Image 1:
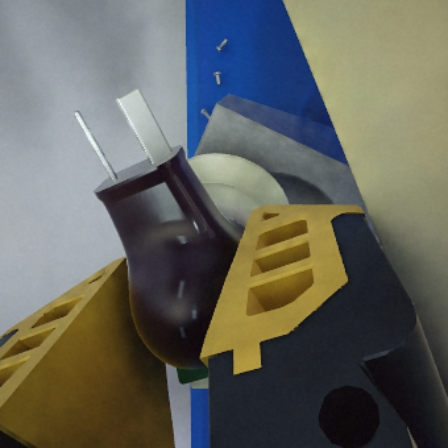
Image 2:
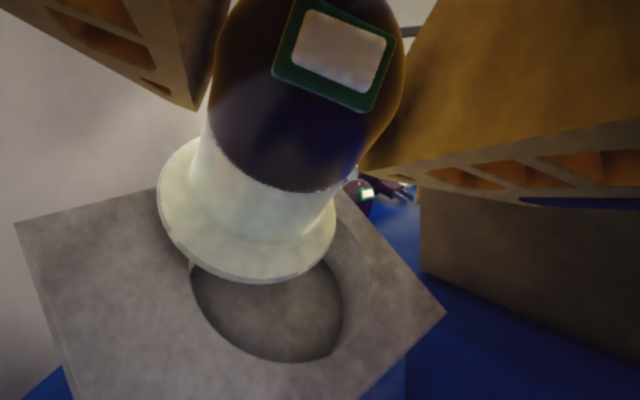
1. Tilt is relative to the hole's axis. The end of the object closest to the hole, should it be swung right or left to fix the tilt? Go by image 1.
It should be swung right.
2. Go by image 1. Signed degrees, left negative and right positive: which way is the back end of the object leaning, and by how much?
+5.4°
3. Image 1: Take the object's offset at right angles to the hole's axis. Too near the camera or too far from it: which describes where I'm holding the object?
Too near the camera.
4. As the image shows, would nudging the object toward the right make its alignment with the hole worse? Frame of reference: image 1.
No
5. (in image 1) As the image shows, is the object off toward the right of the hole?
No
